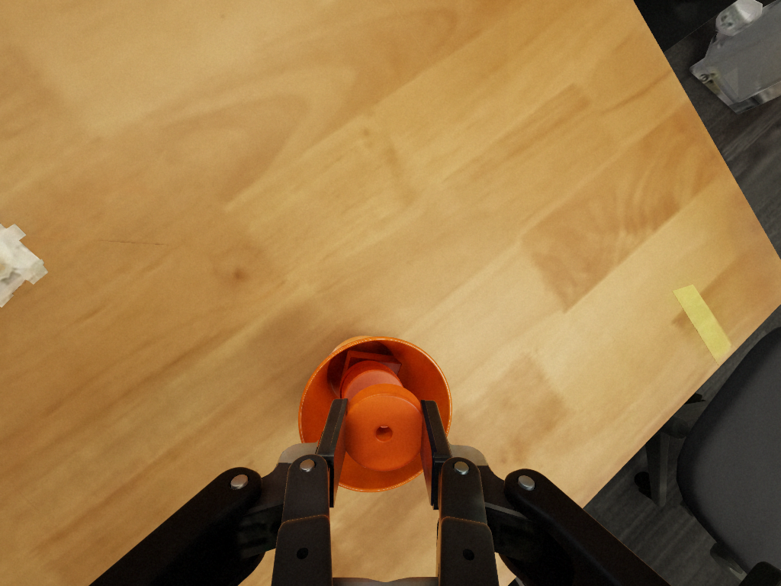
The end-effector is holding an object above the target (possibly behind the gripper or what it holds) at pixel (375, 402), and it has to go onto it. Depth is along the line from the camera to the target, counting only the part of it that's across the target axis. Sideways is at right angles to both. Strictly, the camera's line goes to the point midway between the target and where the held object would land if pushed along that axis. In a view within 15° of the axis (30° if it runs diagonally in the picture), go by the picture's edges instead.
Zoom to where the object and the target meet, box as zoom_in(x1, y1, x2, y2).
zoom_in(280, 370, 430, 520)
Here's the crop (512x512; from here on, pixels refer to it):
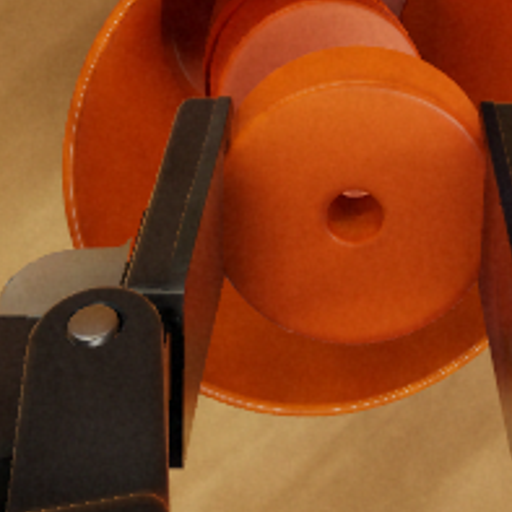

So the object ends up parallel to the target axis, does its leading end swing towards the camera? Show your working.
Leading end at (355, 170)
10 mm back along its center line: (355, 217)
If it were straight, that would be at (369, 203)
The difference has a component of 8.1 px away from the camera
At about 7.73 px/mm, that's 8.1 / 7.73 = 1.0 mm
Its back end leans asin(1.0 / 10) = 6° that way, so its leading end points towards the camera
=> no

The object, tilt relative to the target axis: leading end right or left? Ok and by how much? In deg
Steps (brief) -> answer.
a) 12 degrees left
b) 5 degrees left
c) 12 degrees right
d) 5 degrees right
Leading end at (355, 170)
10 mm back along its center line: (355, 217)
If it were straight, that would be at (369, 203)
The difference has a component of 17.4 px left
At about 8.13 px/mm, that's 17.4 / 8.13 = 2.1 mm
Its back end leans asin(2.1 / 10) = 12° that way, so its leading end points right
=> c

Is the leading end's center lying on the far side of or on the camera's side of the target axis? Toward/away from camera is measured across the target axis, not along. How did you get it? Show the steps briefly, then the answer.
Leading end at (355, 170), target at (325, 108)
Gap along the axis ≈ 34.4 mm
Pushed straight on, it lands at (321, 87)
Its miss has a component of 21.2 px towards the camera
Scale that way ≈ 5.87 px/mm
Offset = 21.2 / 5.87 = 3.6 mm
=> camera's side
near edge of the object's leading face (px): (304, 51)
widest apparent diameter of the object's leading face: 273 px
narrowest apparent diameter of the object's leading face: 248 px
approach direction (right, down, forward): [-0.19, 0.00, 0.98]
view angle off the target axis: 21 degrees
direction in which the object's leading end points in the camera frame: [-0.02, -0.18, 0.98]
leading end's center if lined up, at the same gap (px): (360, 197)
